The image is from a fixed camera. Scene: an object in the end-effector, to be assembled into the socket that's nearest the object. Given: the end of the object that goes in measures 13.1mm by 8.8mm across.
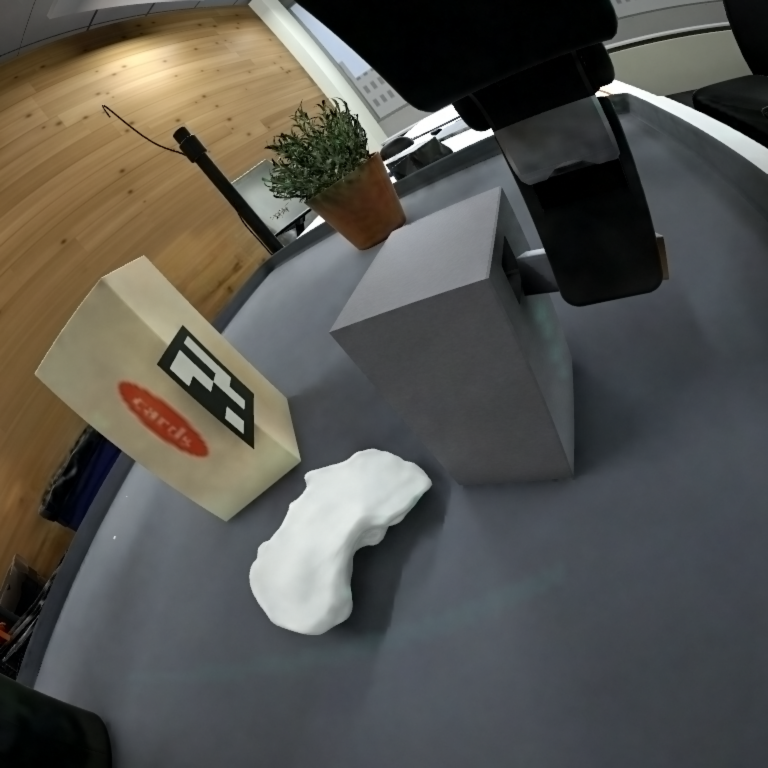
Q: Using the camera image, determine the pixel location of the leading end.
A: (525, 272)
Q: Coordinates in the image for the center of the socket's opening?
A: (512, 268)
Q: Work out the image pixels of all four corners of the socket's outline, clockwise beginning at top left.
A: (504, 234), (521, 270), (520, 306), (501, 265)
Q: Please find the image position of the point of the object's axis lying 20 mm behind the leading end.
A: (610, 260)
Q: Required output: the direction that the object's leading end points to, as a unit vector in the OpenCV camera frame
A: [-0.81, 0.05, 0.58]
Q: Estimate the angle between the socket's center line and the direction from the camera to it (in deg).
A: 77.3 degrees
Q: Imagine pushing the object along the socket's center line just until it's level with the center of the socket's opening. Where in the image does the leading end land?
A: (515, 275)
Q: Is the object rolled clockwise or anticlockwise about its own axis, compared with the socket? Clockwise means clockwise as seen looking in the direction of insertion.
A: clockwise
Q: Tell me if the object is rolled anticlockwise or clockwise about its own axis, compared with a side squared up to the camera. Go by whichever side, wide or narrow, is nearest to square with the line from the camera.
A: anticlockwise
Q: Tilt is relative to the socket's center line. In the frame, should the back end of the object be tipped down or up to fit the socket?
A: up
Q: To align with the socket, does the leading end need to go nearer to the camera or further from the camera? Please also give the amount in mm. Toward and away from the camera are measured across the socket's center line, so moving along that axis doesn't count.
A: nearer, 0.6 mm
